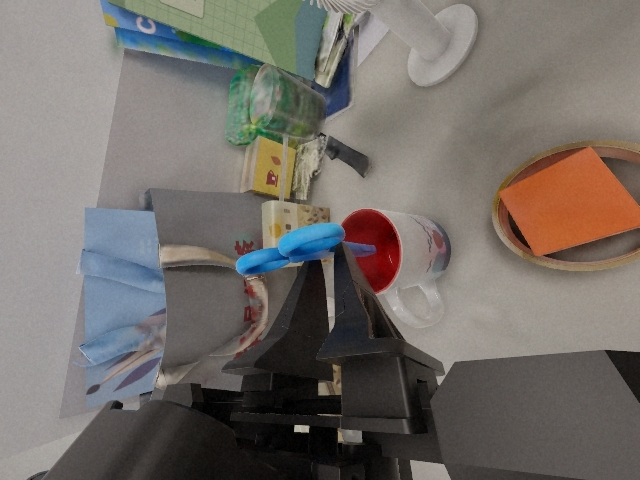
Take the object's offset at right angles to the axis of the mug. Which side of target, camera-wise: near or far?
Near.

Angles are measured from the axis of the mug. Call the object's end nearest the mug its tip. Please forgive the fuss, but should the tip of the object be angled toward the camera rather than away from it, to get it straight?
Yes
